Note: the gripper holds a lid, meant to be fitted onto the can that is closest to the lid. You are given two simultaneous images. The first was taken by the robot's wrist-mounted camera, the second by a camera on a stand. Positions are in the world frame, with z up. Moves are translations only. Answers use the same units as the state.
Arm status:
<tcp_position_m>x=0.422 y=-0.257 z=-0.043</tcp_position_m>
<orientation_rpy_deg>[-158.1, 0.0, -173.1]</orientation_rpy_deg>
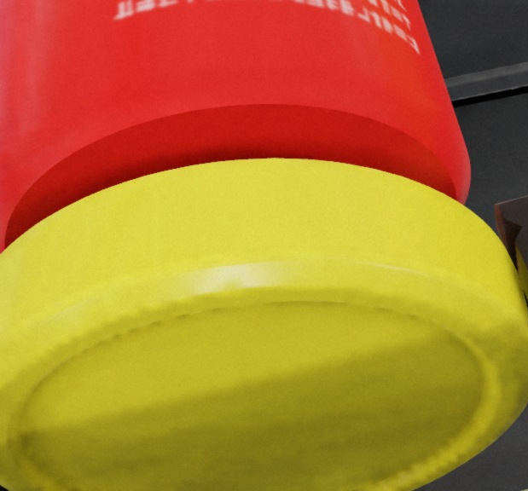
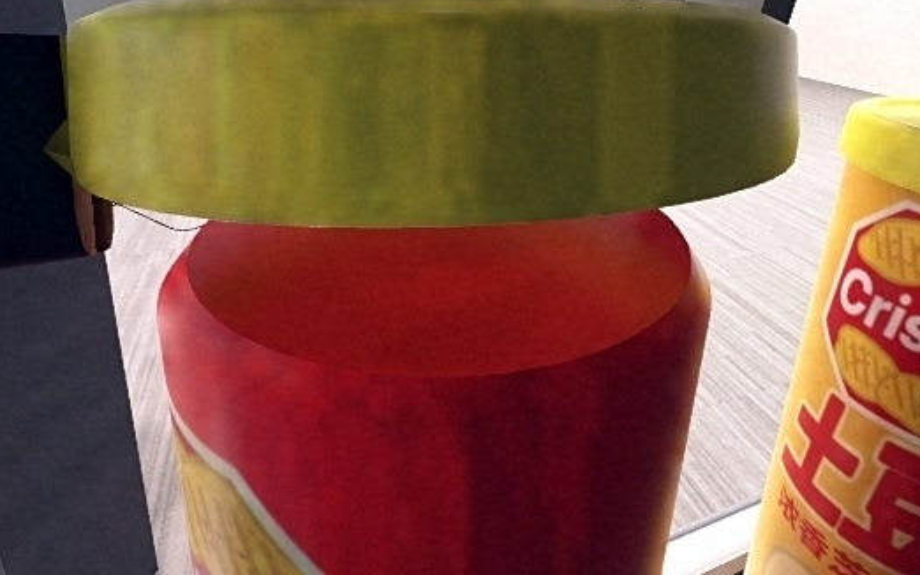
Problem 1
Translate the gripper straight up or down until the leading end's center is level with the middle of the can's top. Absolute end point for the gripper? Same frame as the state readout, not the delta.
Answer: x=0.422 y=-0.257 z=-0.056
